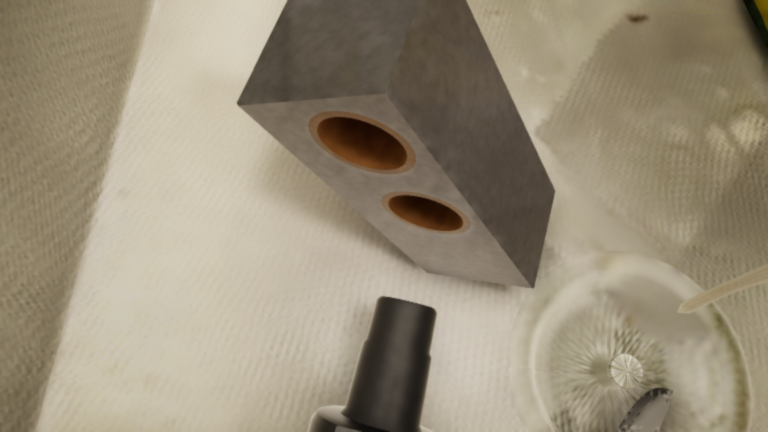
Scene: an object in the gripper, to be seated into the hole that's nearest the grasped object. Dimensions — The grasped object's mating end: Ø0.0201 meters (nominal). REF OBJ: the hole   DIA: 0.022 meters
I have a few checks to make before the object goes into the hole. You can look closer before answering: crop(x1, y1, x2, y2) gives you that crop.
crop(240, 92, 580, 432)
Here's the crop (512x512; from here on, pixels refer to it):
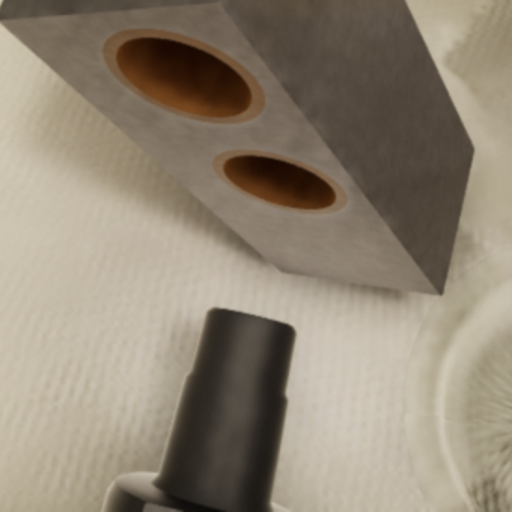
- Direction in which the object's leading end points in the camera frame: [0.23, -0.95, 0.21]
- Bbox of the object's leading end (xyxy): [207, 306, 297, 328]

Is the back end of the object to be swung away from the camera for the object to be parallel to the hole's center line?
No
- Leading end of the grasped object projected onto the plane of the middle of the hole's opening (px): [287, 202]
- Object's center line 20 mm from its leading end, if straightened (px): [219, 423]
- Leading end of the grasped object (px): [252, 317]
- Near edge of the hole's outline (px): [285, 161]
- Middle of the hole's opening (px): [278, 183]

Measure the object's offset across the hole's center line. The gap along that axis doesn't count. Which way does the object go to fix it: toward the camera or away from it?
Toward the camera, 8.0 mm.

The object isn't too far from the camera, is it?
Yes, it is.
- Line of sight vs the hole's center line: 68 degrees

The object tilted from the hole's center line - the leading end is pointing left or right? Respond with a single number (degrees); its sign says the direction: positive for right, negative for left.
-5

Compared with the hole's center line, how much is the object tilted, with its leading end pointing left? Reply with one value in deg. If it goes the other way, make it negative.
5
